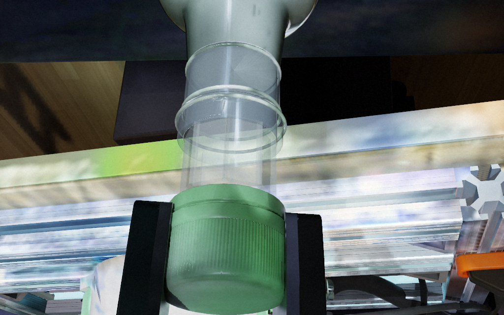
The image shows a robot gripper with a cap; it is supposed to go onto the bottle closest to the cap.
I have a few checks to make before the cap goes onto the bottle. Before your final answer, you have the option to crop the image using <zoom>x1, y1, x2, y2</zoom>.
<zoom>90, 85, 320, 315</zoom>
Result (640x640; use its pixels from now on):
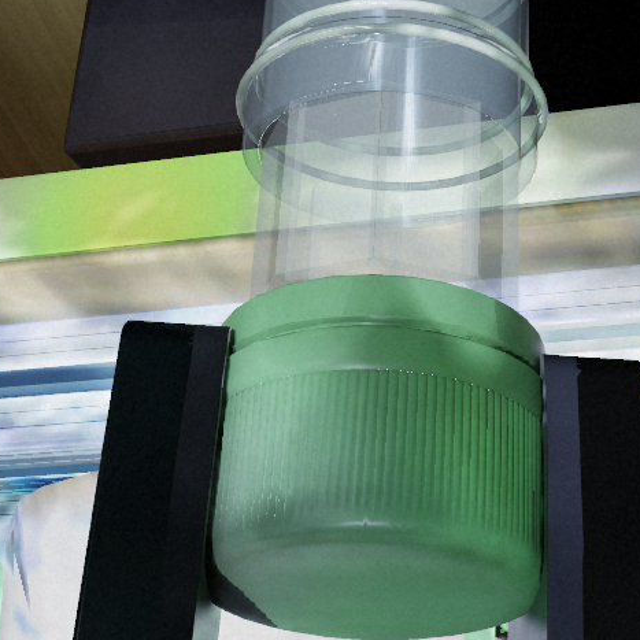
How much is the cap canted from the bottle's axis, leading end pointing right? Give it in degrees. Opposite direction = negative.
0
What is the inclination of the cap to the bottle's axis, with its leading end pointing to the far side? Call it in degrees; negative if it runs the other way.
4
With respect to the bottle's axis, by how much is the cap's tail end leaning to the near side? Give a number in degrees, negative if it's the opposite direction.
4
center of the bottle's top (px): [382, 316]
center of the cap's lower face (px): [381, 353]
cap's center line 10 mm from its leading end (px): [375, 477]
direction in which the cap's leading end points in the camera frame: [0.01, -0.85, 0.53]
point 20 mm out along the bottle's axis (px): [370, 576]
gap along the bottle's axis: 3.0 mm
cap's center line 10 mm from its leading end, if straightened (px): [375, 480]
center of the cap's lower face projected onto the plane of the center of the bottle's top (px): [382, 317]
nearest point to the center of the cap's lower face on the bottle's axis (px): [381, 351]
